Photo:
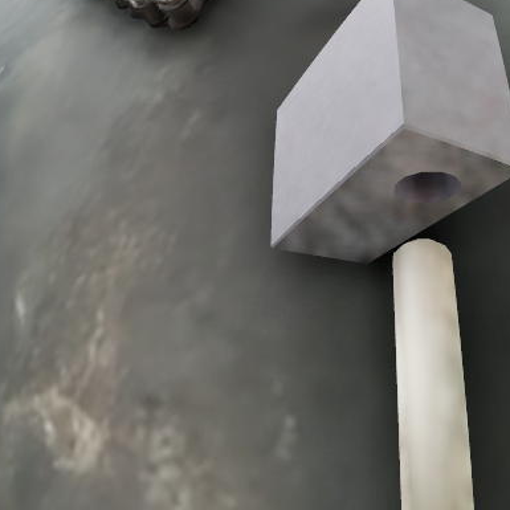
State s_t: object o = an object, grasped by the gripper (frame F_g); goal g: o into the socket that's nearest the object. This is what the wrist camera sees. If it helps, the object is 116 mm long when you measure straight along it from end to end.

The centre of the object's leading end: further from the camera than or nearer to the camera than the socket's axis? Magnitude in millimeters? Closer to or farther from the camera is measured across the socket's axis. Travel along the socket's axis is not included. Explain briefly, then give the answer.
Leading end at (421, 251), socket at (427, 188)
Gap along the axis ≈ 8.3 mm
Pushed straight in, it lands at (417, 207)
Its miss has a component of 18.9 px further from the camera
Scale that way ≈ 2.6 px/mm
Offset = 18.9 / 2.6 = 7.3 mm
=> further, 7.3 mm

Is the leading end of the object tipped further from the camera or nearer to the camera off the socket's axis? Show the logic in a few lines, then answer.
If it were straight, the object would be seen about 69° from end-on
It's seen about 56° from end-on
Its tail end leans 69 - 56 = 13° nearer to the camera, so its leading end points further from the camera
=> further

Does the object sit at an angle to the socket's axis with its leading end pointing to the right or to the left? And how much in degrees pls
0 deg

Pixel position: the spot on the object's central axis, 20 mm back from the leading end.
(428, 359)

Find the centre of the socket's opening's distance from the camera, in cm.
8.8 cm

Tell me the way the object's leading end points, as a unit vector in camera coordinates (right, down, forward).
[-0.03, -0.86, 0.51]

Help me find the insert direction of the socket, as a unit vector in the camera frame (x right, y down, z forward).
[-0.05, -0.95, 0.29]

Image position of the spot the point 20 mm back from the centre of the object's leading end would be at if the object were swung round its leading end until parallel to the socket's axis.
(429, 367)
